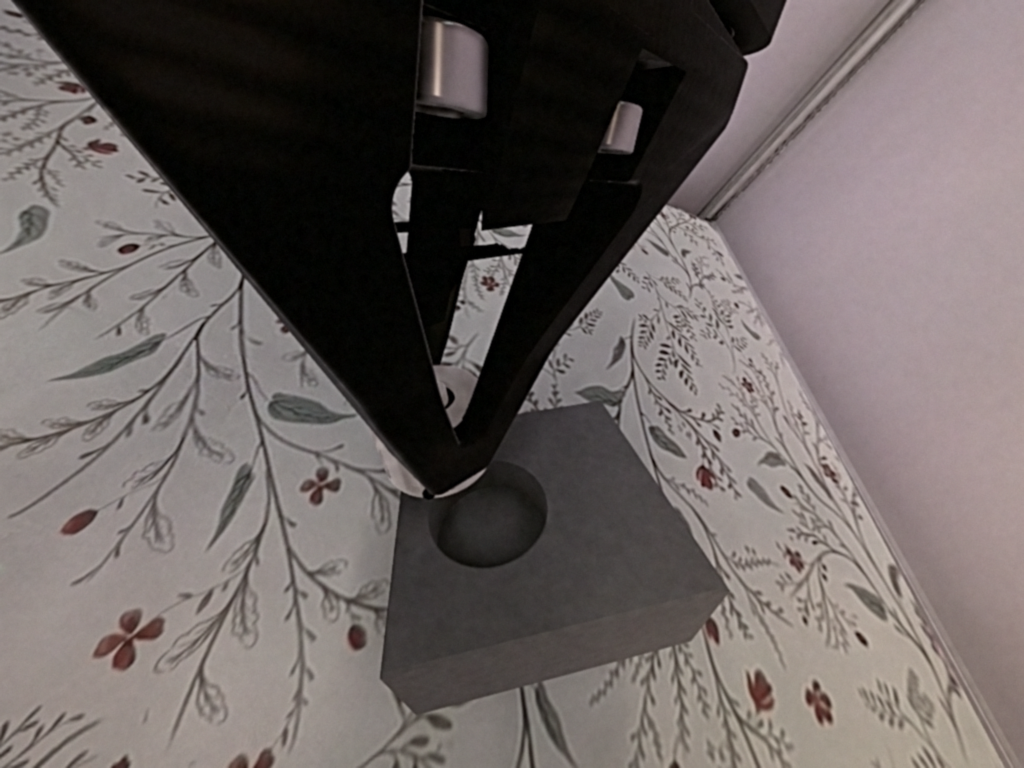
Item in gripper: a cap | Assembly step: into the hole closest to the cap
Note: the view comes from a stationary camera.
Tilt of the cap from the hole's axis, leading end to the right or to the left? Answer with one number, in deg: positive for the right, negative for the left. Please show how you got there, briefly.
Leading end at (440, 450)
10 mm back along its center line: (433, 424)
If it were straight, that would be at (433, 422)
The difference has a component of 0.3 px to the right
At about 4.15 px/mm, that's 0.3 / 4.15 = 0.1 mm
Its tail end leans asin(0.1 / 10) = 1° that way, so its leading end points to the left
So: -1

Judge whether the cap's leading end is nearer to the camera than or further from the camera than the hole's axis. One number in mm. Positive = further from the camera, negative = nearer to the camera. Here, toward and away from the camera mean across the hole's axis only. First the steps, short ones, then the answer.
Leading end at (440, 450), hole at (488, 506)
Gap along the axis ≈ 6.1 mm
Pushed straight in, it lands at (444, 465)
Its miss has a component of 50.2 px further from the camera
Scale that way ≈ 3.1 px/mm
Offset = 50.2 / 3.1 = 16.2 mm
So: 16.2

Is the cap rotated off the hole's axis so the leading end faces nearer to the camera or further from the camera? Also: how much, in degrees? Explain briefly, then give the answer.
If it were straight, the cap would be seen about 45° from end-on
It's seen about 42° from end-on
Its tail end leans 45 - 42 = 3° nearer to the camera, so its leading end points further from the camera
So: 3° further
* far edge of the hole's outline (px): (476, 462)
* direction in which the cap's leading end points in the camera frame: [0.03, 0.78, 0.62]
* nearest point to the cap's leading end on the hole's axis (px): (485, 490)
